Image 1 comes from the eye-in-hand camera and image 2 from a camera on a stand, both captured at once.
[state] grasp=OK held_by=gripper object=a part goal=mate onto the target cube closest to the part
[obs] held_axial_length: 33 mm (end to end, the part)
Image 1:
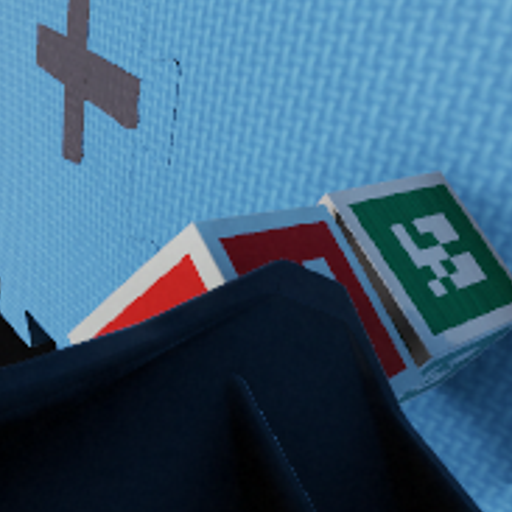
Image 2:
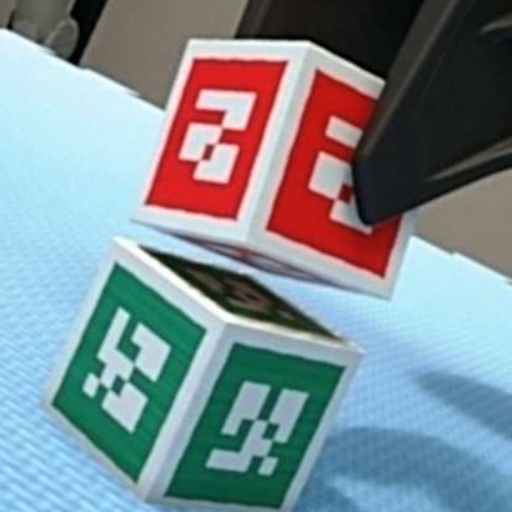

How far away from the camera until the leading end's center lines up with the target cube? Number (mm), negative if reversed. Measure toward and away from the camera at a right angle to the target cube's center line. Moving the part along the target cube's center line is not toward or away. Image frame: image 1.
0

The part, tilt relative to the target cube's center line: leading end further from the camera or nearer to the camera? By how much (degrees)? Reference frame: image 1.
further, 15 degrees

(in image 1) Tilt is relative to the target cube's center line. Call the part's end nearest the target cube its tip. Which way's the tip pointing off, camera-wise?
Away from the camera.

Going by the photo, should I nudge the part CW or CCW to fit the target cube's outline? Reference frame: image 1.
Nudge it 7° CCW.

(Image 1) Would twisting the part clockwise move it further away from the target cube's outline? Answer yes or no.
Yes
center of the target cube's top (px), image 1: (328, 323)
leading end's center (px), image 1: (304, 335)
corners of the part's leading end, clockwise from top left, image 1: (201, 298), (325, 203), (425, 381), (285, 454)
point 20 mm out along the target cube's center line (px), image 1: (239, 355)
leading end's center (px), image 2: (258, 261)
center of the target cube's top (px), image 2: (239, 294)
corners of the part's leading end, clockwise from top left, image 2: (127, 220), (242, 243), (391, 302), (271, 275)
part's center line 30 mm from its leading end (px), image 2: (312, 92)
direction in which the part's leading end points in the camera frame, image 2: [-0.30, 0.94, -0.17]
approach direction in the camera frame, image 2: [-0.42, 0.91, 0.07]
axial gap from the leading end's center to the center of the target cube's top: 6 mm
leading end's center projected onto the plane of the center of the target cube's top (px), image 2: (242, 294)
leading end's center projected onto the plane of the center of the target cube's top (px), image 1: (330, 326)
